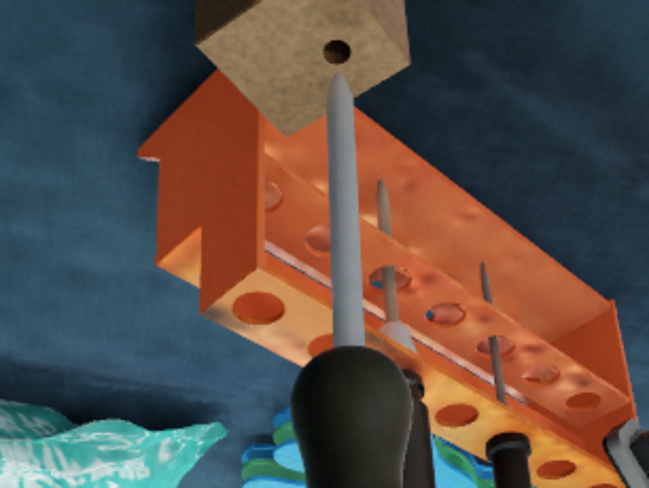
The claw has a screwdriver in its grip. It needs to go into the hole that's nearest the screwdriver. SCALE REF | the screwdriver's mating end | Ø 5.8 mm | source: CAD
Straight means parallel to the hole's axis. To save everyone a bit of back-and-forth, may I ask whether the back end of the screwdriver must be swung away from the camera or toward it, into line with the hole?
Away
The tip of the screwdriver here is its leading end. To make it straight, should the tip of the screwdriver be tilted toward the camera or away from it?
The tip should be tilted 2° toward the camera.
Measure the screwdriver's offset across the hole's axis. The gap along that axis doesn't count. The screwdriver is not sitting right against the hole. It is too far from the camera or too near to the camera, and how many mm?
Too near to the camera, by 1.5 mm.
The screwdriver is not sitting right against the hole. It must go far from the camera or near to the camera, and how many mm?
Far from the camera, by 1.5 mm.
